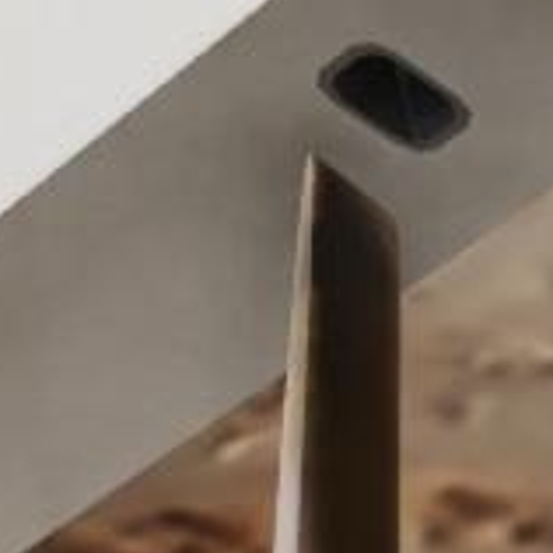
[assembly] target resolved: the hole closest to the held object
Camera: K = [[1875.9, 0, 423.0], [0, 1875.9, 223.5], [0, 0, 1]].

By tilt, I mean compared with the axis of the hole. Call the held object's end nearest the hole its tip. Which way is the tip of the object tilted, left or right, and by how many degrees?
Right, 10.5 degrees
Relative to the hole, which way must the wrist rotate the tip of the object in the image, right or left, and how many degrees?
Left, 10.5 degrees
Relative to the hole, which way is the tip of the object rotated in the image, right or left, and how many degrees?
Right, 10.5 degrees
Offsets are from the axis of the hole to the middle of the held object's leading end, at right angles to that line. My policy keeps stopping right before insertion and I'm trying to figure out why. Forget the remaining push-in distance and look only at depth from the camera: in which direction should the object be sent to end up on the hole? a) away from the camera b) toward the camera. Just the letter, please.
a
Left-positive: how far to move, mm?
-4.3 mm
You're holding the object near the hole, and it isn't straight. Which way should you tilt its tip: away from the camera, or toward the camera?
toward
